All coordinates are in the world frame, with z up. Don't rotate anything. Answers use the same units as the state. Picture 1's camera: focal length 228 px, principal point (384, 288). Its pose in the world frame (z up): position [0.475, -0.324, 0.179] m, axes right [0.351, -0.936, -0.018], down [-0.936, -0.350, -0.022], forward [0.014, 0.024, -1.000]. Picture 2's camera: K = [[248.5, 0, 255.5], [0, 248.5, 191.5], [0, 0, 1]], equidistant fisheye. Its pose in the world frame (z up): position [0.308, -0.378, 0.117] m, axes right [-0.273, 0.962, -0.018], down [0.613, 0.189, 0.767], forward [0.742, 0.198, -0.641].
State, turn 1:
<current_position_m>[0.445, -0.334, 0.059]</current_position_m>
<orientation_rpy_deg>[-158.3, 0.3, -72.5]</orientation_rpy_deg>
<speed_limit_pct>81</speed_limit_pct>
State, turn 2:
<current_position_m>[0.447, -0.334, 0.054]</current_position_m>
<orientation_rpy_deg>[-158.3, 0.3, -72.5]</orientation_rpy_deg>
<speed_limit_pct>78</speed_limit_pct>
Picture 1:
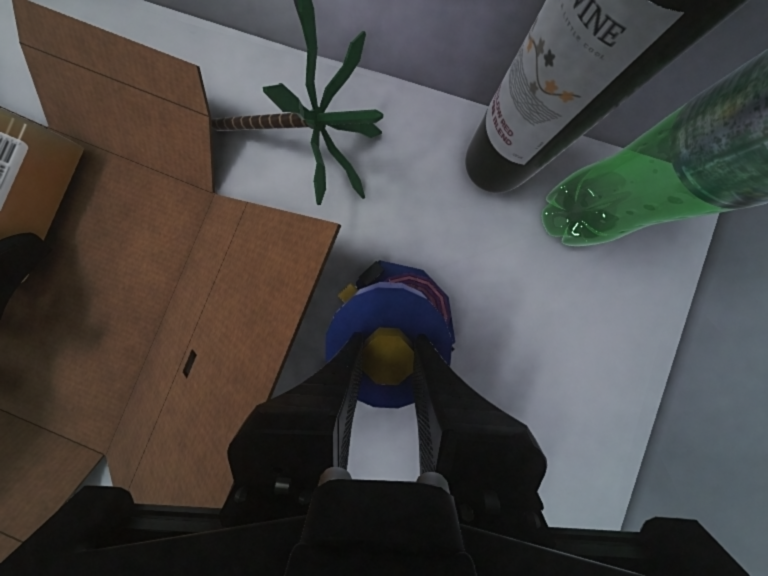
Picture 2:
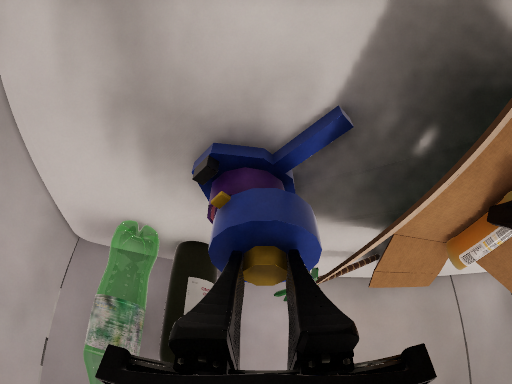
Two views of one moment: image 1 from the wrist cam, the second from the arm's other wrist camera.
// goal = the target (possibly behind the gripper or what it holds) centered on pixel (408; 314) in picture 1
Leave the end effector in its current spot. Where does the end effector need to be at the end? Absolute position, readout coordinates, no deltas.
[0.447, -0.334, 0.054]
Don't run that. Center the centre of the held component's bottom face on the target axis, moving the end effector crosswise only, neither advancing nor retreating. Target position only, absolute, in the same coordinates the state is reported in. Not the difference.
[0.463, -0.344, 0.054]
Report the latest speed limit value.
78%
